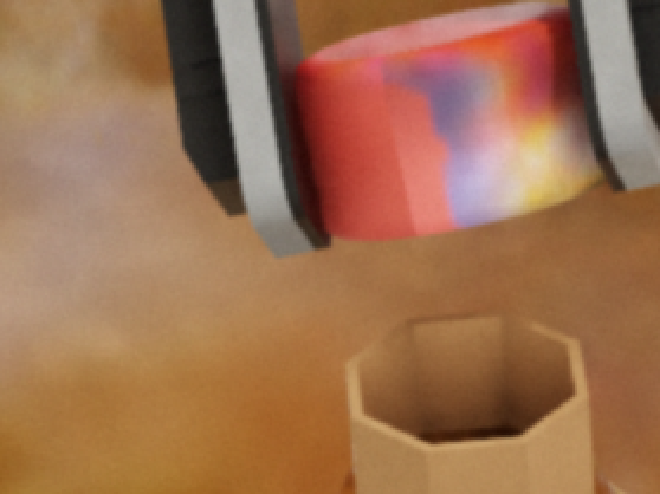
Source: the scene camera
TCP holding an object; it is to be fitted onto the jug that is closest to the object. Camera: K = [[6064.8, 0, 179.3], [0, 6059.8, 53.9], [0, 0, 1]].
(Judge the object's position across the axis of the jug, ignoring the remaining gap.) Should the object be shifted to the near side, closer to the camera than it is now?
Yes
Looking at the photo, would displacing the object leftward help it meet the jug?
Yes
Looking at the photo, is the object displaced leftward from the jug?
No
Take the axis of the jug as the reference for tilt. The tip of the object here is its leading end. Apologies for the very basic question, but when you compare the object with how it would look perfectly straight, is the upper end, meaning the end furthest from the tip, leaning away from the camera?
Yes
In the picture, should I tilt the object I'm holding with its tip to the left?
Yes
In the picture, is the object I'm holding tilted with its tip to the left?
No
